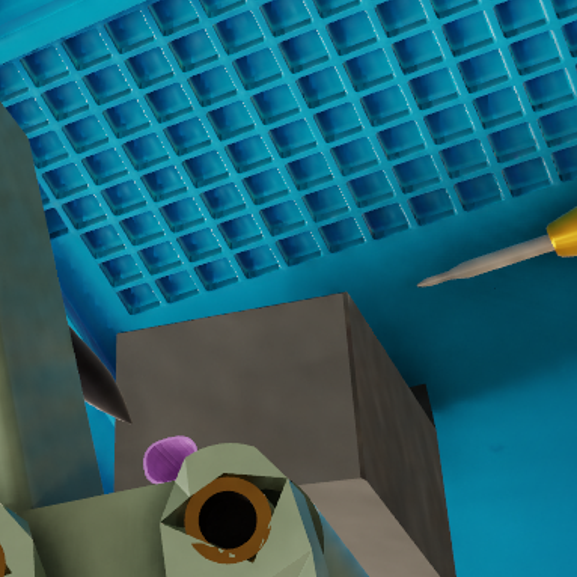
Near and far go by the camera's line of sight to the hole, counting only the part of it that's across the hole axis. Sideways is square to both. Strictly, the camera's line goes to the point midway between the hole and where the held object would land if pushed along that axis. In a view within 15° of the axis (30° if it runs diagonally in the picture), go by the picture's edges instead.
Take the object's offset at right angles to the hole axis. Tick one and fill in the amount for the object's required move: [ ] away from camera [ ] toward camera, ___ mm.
Away from camera, 2.8 mm
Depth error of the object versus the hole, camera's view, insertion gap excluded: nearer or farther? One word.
nearer
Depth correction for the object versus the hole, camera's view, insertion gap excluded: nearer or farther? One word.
farther
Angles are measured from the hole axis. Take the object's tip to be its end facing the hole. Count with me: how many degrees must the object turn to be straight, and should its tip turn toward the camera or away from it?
6 degrees, toward the camera.
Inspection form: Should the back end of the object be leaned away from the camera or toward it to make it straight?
The back end should be leaned 6° away from the camera.
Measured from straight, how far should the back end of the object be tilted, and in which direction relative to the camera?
6°, away from the camera
